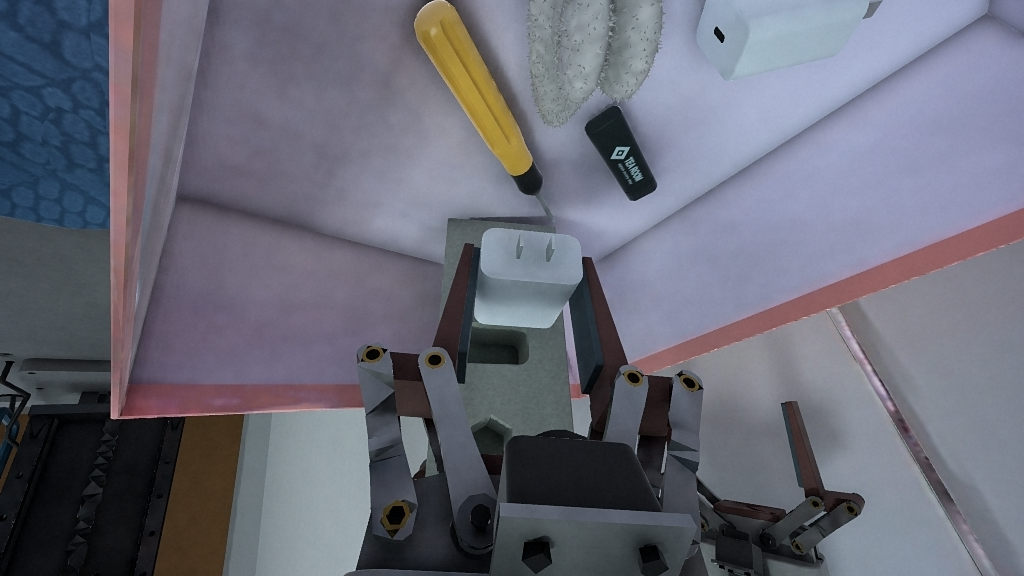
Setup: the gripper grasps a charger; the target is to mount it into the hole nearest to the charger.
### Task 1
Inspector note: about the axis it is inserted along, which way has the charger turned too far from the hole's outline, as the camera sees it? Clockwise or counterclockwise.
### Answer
clockwise
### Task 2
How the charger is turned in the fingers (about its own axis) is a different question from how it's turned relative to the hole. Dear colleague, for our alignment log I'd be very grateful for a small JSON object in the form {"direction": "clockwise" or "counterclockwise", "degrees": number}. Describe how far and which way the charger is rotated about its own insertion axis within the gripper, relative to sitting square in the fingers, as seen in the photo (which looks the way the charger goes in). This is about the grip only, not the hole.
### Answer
{"direction": "counterclockwise", "degrees": 2}
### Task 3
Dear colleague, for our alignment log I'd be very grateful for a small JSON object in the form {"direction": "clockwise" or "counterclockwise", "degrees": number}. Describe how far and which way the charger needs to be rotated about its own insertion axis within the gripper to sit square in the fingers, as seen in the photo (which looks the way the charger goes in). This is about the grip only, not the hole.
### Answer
{"direction": "clockwise", "degrees": 2}
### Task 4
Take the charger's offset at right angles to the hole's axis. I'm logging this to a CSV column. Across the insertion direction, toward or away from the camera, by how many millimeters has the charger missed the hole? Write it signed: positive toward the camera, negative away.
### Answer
-12.4
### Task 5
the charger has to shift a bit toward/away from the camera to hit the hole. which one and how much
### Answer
toward, 12.4 mm
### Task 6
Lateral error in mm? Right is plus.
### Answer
5.6 mm
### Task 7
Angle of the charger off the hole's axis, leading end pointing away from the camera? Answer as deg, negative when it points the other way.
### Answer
1
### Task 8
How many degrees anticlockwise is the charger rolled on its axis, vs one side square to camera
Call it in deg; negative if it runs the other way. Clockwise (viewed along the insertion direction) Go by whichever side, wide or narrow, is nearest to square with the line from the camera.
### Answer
17
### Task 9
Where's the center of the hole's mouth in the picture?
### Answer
(492, 342)
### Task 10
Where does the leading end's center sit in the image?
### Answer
(514, 305)
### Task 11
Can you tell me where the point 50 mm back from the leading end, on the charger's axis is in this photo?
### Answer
(532, 255)
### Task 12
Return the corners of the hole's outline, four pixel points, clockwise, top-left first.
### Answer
(456, 321), (527, 324), (529, 365), (453, 362)
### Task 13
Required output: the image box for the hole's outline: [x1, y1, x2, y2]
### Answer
[453, 321, 529, 365]
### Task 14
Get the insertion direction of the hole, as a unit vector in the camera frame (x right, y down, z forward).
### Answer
[-0.15, 0.48, 0.86]
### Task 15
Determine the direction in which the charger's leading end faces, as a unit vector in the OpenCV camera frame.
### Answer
[-0.14, 0.46, 0.88]
